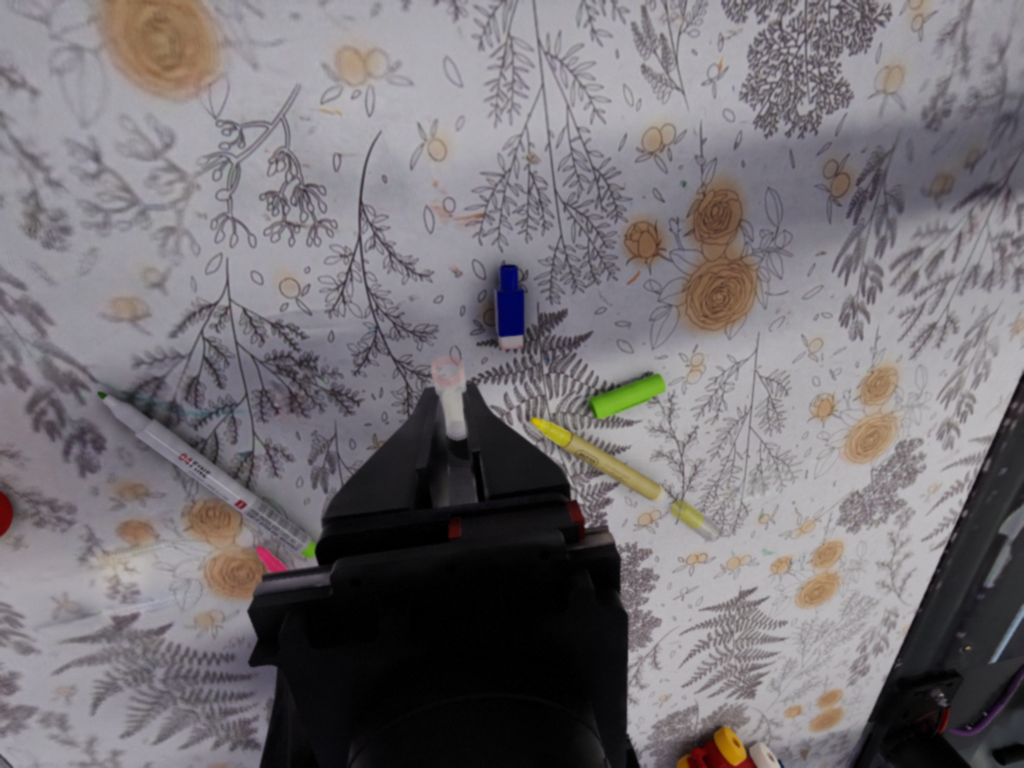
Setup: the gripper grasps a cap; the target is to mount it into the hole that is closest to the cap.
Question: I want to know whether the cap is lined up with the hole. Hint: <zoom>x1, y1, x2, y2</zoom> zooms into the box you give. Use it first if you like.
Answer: <zoom>400, 360, 520, 480</zoom>
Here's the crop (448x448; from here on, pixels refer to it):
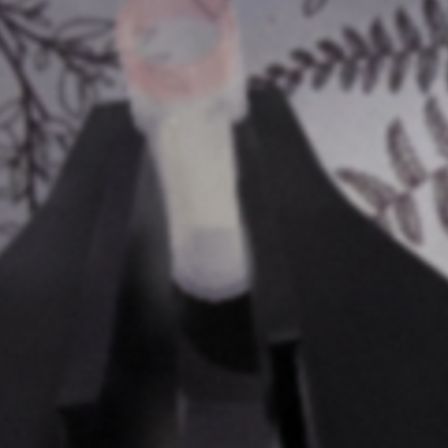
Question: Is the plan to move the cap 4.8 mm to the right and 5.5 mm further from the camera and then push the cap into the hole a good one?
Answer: Not yet. That move goes the wrong way. Tilt the cap's tail end 10.6° to the right and 7.4° further from the camera, pivoting on its leading end. Move the cap 4.8 mm to the right and 5.5 mm nearer to the camera. Then slide it straight in.
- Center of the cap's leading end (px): (218, 258)
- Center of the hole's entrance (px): (252, 312)
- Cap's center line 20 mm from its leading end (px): (199, 154)
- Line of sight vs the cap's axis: 33.0°
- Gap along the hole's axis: 1.5 mm
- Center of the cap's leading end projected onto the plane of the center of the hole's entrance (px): (217, 266)
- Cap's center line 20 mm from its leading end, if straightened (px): (238, 140)
